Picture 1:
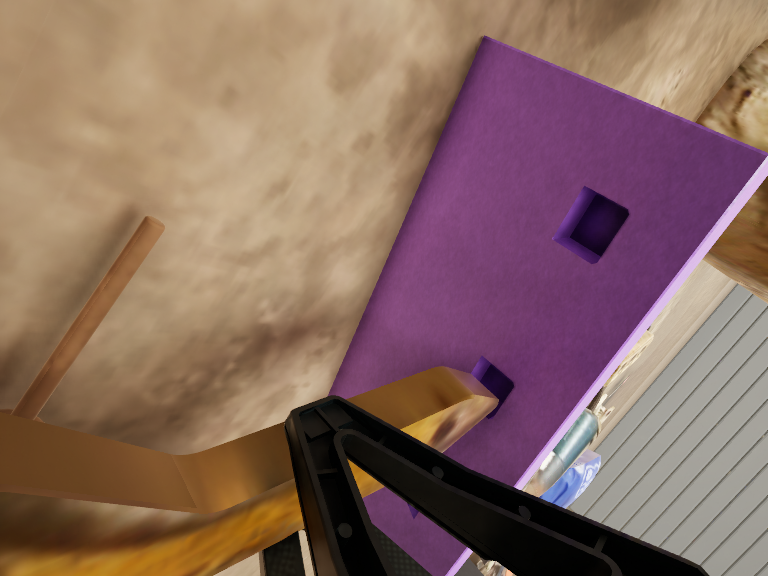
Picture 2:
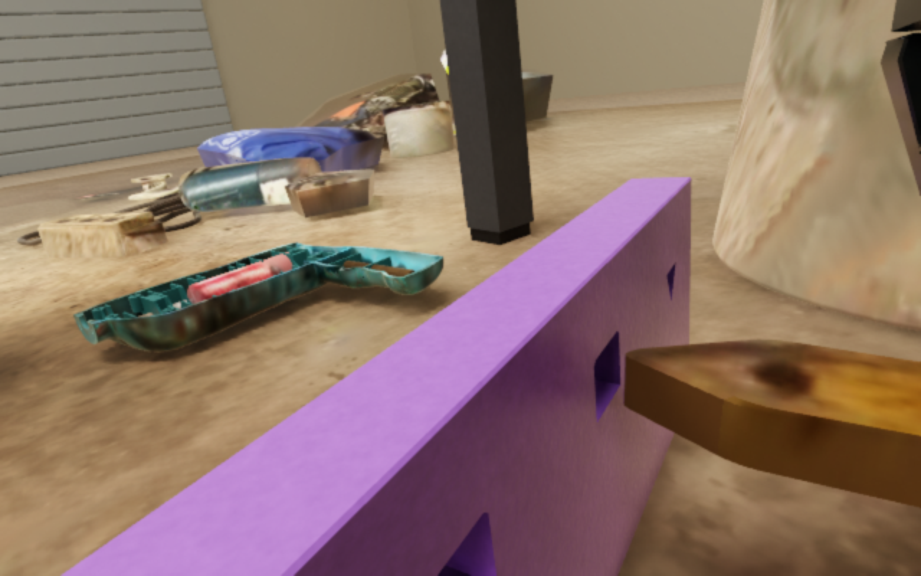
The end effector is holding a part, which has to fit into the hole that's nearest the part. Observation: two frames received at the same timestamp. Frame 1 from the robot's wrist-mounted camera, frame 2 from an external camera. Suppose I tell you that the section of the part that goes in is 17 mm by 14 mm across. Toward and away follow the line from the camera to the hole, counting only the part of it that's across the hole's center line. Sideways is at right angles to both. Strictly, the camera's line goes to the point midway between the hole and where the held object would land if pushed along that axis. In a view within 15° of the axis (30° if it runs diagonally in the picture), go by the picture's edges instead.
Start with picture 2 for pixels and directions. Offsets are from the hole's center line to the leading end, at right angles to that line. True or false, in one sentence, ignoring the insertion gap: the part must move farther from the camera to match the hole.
True, it must move farther from the camera.
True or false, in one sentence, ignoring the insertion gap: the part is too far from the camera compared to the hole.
False, it is not too far from the camera.
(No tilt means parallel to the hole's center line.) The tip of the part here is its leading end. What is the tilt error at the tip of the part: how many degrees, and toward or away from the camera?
5° toward the camera
